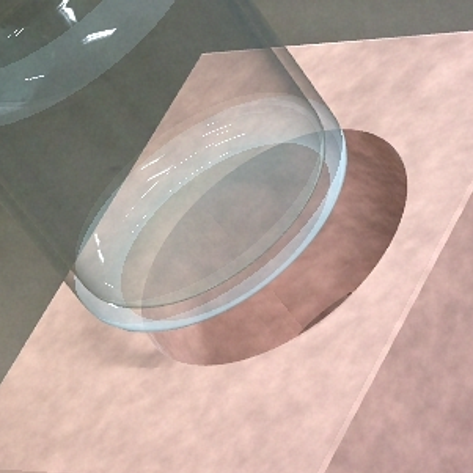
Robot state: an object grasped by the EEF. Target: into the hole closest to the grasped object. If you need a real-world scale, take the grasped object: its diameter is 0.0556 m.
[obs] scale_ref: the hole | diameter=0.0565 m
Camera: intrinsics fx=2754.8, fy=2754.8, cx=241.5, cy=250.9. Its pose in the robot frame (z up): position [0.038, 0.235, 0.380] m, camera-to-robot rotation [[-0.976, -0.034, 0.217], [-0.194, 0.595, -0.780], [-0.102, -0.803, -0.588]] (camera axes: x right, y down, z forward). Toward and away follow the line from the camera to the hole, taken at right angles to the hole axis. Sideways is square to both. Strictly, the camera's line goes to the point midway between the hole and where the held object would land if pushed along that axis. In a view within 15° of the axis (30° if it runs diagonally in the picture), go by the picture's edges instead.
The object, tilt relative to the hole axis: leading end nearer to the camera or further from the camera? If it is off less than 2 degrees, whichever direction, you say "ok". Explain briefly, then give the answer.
Leading end at (224,230)
50 mm back along its center line: (69,26)
If it were straight, that would be at (66,35)
The difference has a component of 6.0 px further from the camera
At about 2.77 px/mm, that's 6.0 / 2.77 = 2.2 mm
Its rear end leans asin(2.2 / 50) = 3° that way, so its leading end points nearer to the camera
Answer: Nearer

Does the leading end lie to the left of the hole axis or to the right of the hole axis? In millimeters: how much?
5.1 mm left

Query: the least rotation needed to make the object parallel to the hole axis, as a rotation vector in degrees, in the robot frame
[-3, 0, 1]

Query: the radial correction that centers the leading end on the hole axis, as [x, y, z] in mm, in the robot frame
[-1.2, -6.8, 1.6]

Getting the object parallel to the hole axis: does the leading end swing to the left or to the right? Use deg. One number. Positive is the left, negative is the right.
-1

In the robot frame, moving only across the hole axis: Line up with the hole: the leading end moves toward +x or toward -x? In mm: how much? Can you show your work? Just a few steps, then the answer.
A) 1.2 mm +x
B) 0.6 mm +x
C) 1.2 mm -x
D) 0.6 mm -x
Move to the right ≈ 5.1 mm, along [-0.74, -0.52, 0.43]
Move further from the camera ≈ 4.9 mm, along [0.53, -0.84, -0.11]
x: 5.1 × -0.74 + 4.9 × 0.53 = -1.2 mm
Answer: C

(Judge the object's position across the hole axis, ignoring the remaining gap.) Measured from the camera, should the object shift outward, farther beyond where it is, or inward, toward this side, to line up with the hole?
Outward

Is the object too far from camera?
No

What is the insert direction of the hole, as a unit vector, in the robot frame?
[-0.42, -0.15, -0.90]
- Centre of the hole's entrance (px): (271,244)
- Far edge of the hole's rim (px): (219,180)
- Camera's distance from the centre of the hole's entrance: 50.1 cm
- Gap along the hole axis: 12.0 mm
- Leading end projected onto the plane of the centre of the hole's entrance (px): (259,273)
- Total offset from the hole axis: 7.1 mm
